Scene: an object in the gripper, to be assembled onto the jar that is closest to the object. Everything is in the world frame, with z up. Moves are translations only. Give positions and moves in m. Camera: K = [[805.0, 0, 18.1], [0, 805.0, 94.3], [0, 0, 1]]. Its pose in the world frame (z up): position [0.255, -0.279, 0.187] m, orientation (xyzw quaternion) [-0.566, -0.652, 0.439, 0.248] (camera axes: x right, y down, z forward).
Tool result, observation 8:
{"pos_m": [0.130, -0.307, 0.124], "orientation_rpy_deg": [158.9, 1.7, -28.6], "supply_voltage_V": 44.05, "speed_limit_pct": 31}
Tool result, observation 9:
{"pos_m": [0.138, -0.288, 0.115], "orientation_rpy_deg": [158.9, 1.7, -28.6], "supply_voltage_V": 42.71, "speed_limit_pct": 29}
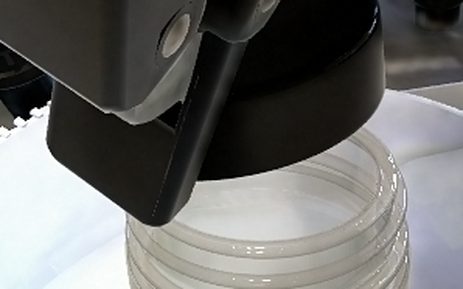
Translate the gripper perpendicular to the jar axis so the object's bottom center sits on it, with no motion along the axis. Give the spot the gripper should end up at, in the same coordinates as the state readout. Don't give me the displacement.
[0.140, -0.282, 0.115]
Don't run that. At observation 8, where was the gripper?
[0.130, -0.307, 0.124]
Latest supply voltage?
42.71 V
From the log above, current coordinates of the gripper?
[0.138, -0.288, 0.115]
